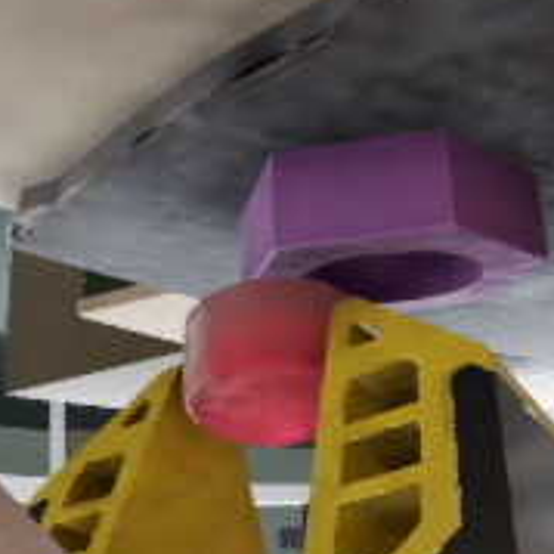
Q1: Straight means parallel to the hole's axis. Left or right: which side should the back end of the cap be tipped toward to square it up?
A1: Left

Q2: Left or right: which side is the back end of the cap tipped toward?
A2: Right

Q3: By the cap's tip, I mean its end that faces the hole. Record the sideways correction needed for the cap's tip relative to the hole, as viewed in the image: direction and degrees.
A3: Right, 2°

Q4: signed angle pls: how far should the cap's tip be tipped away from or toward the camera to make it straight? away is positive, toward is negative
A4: -19°

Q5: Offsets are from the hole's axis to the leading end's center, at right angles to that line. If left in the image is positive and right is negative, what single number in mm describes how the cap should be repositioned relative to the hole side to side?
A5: -21.3 mm

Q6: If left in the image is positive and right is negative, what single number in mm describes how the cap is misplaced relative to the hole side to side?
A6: +21.3 mm

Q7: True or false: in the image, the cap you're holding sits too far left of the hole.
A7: True
